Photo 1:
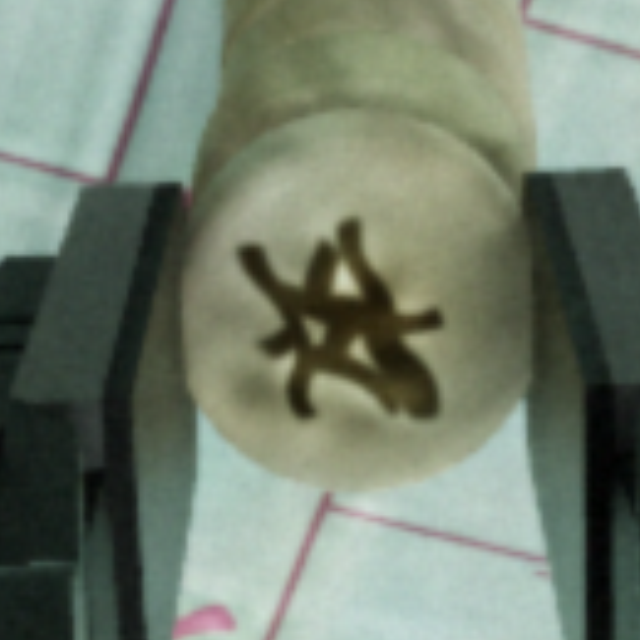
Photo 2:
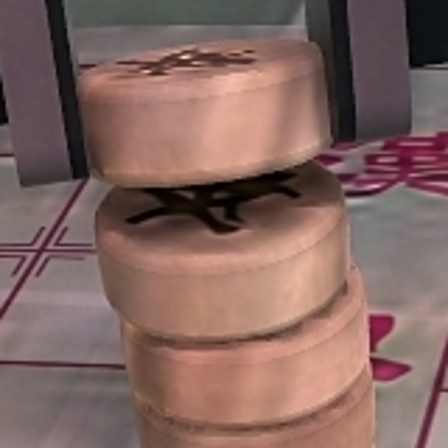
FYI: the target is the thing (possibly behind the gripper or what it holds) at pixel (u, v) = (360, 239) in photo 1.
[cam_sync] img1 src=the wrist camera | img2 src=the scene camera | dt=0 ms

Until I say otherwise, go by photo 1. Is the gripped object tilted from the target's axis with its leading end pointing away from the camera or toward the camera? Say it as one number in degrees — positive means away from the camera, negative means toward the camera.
15
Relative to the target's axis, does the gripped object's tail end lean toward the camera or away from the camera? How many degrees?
toward, 15°
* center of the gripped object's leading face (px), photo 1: (356, 276)
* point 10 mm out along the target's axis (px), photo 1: (360, 320)
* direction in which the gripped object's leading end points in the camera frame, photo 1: [0.01, -0.22, 0.98]
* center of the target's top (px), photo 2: (216, 197)
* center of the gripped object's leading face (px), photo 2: (208, 159)
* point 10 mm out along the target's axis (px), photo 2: (204, 107)
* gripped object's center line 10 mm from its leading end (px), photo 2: (196, 59)
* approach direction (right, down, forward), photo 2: [0.20, 0.85, 0.49]
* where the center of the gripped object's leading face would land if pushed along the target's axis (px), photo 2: (213, 198)
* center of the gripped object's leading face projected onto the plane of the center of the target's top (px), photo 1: (356, 242)
